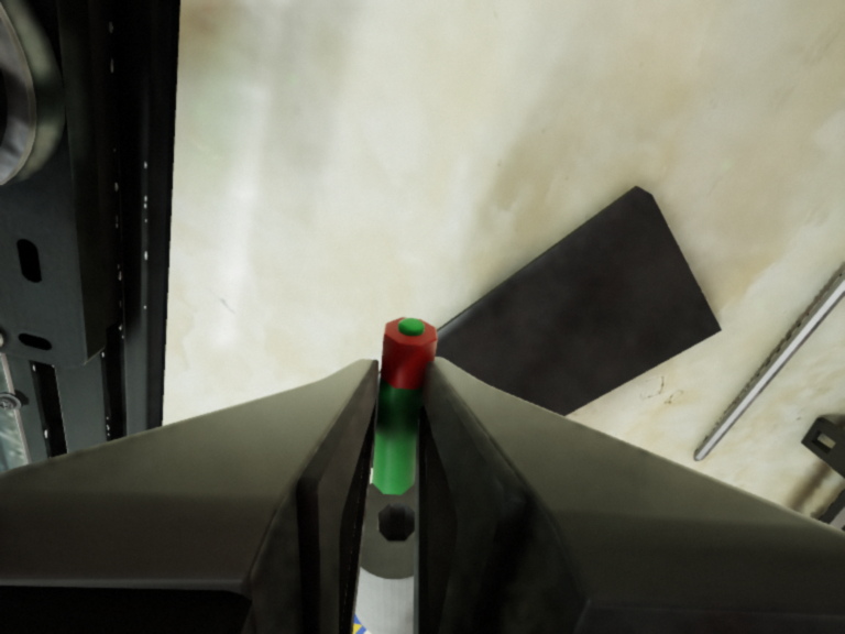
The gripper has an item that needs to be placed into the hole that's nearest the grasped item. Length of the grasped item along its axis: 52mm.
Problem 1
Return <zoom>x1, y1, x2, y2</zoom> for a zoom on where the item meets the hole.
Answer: <zoom>250, 324, 560, 634</zoom>
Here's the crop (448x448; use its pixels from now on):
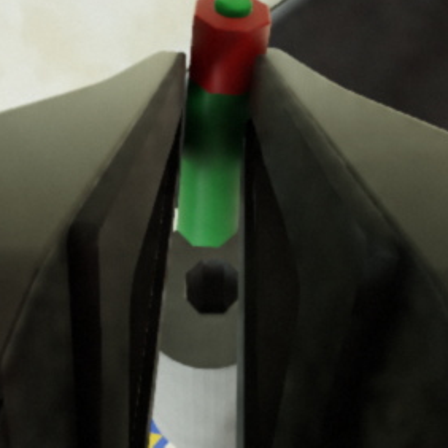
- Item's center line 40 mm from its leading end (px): (226, 61)
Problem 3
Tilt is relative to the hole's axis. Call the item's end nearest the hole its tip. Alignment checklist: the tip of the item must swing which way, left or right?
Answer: right
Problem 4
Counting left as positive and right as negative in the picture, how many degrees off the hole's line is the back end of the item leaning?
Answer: -5°
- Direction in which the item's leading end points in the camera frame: [-0.12, 0.87, 0.47]
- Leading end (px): (207, 221)
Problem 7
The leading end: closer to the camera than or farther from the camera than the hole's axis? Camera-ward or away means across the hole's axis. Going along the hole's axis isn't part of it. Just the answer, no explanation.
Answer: Closer
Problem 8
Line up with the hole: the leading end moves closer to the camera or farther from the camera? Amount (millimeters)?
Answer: Farther, 3.0 mm
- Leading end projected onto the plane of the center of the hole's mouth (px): (207, 298)
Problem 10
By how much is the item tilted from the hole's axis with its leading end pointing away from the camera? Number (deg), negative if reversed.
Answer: -1
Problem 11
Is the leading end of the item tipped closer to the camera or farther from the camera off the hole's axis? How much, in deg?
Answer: Closer, 1 degree
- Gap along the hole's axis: 27.3 mm
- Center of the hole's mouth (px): (212, 285)
